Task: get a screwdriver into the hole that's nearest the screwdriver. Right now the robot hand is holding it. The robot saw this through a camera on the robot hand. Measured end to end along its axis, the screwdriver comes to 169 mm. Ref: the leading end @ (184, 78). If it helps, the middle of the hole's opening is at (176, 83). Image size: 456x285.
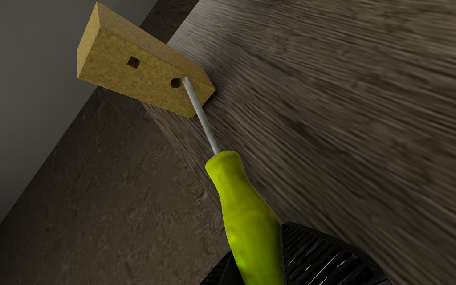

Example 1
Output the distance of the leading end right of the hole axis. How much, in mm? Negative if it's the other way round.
7.7
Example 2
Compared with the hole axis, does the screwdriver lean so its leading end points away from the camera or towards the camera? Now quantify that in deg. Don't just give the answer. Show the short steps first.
Leading end at (184, 78)
50 mm back along its center line: (206, 127)
If it were straight, that would be at (206, 121)
The difference has a component of 5.3 px away from the camera
At about 0.99 px/mm, that's 5.3 / 0.99 = 5.4 mm
Its rear end leans asin(5.4 / 50) = 6° that way, so its leading end points towards the camera
Final answer: Towards, 6 deg
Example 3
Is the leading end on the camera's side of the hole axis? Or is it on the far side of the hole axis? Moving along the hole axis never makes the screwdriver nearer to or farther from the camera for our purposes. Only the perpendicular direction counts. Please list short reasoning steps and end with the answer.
Leading end at (184, 78), hole at (176, 83)
Gap along the axis ≈ 3.9 mm
Pushed straight in, it lands at (183, 75)
Its miss has a component of 4.2 px towards the camera
Scale that way ≈ 1.09 px/mm
Offset = 4.2 / 1.09 = 3.9 mm
Final answer: Camera's side
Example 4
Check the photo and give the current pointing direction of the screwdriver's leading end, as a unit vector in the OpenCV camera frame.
[-0.40, -0.80, 0.45]
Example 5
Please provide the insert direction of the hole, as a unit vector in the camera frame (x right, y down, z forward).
[-0.40, -0.74, 0.54]
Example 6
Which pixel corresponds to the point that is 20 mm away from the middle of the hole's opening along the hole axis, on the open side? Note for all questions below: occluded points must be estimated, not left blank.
(183, 98)
